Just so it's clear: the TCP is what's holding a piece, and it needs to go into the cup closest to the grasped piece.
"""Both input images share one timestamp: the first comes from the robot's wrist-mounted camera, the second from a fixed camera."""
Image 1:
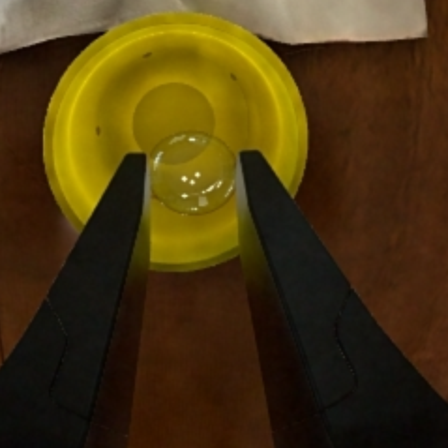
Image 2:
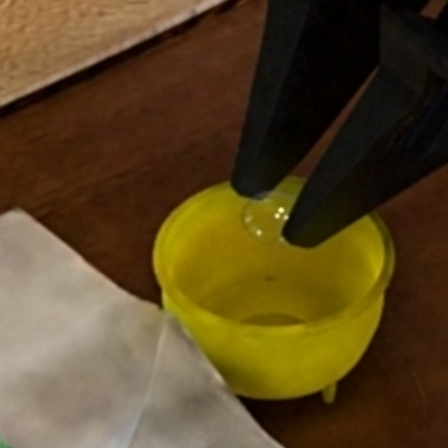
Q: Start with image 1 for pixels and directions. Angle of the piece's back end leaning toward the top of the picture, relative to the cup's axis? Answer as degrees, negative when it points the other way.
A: -9.7
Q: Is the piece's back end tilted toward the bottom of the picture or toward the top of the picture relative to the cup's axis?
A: Down
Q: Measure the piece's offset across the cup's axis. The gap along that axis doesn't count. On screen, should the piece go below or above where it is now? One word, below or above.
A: above
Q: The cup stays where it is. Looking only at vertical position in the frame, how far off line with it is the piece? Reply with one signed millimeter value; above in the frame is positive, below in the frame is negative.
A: -3 mm
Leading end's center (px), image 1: (191, 168)
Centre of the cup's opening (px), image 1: (176, 150)
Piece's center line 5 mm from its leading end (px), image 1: (193, 178)
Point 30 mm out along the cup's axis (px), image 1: (182, 191)
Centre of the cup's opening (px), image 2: (273, 251)
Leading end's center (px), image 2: (276, 229)
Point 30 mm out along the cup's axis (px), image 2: (272, 161)
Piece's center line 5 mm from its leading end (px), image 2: (279, 212)
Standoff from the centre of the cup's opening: 4 mm
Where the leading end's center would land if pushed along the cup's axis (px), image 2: (276, 240)
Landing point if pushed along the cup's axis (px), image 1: (190, 164)
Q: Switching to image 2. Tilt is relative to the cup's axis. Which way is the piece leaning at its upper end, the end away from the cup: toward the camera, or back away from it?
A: Back away from it
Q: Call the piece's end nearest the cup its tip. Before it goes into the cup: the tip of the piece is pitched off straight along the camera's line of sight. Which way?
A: Toward the lens
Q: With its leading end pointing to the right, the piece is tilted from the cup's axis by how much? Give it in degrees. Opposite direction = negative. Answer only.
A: -7.2
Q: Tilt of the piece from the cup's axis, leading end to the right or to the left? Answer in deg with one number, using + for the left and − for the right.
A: +7.2
